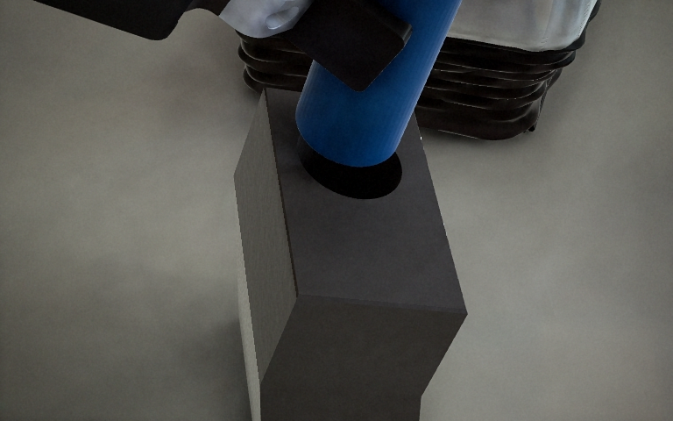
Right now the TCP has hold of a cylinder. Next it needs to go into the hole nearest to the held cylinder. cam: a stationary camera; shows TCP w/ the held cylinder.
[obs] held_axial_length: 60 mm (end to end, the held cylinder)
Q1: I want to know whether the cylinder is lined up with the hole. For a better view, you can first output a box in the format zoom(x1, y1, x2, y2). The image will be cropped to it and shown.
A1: zoom(170, 0, 490, 320)
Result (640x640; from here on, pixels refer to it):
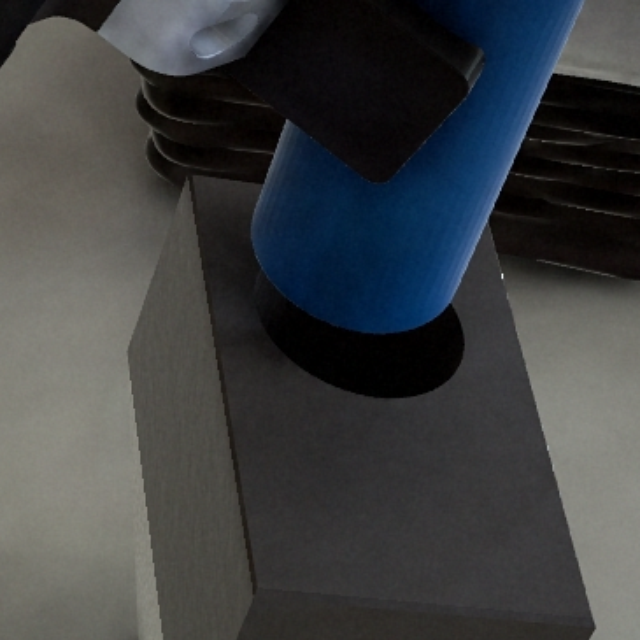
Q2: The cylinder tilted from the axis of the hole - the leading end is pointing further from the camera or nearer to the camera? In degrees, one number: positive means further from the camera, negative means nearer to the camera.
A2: +4
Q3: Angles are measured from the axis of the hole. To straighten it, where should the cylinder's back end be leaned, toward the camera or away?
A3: It should be leaned away from the camera.
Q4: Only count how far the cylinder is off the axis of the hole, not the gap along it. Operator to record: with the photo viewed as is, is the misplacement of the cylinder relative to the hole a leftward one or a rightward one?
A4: Leftward
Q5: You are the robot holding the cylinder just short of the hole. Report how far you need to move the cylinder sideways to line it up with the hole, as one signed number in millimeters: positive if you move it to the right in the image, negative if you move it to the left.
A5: +3.9 mm
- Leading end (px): (353, 254)
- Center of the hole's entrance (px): (360, 316)
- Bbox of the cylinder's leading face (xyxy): [249, 175, 456, 336]
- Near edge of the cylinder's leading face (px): (324, 325)
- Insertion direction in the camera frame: [-0.29, 0.68, 0.67]
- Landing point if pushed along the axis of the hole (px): (334, 302)
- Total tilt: 4 deg
